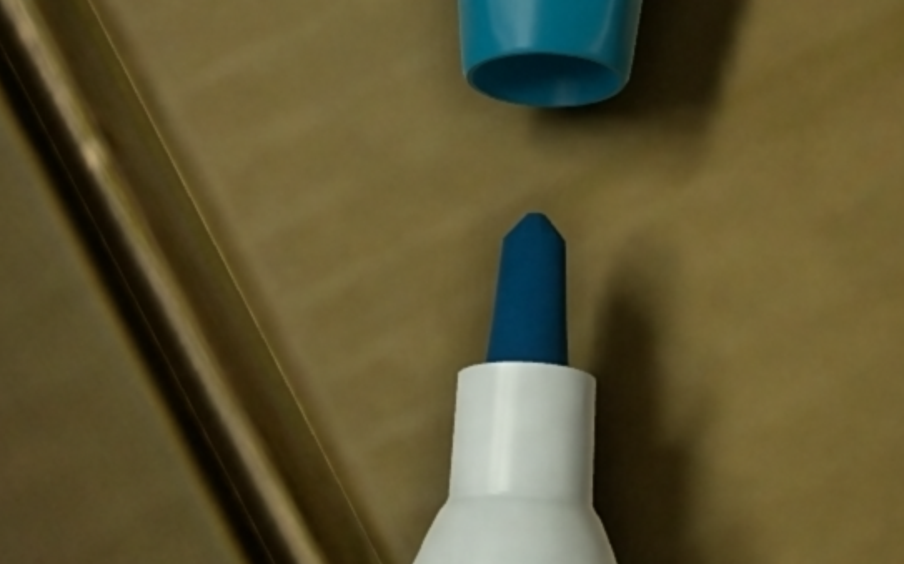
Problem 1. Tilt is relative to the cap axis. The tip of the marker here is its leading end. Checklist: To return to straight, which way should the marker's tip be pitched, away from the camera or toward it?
The tip should be pitched 6° toward the camera.
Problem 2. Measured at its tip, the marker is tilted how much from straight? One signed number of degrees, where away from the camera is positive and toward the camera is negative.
+6°
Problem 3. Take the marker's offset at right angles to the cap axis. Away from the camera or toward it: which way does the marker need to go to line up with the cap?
away
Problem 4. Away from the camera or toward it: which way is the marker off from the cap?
toward
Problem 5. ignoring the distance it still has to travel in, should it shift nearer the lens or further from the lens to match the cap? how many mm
further from the lens, 2.3 mm
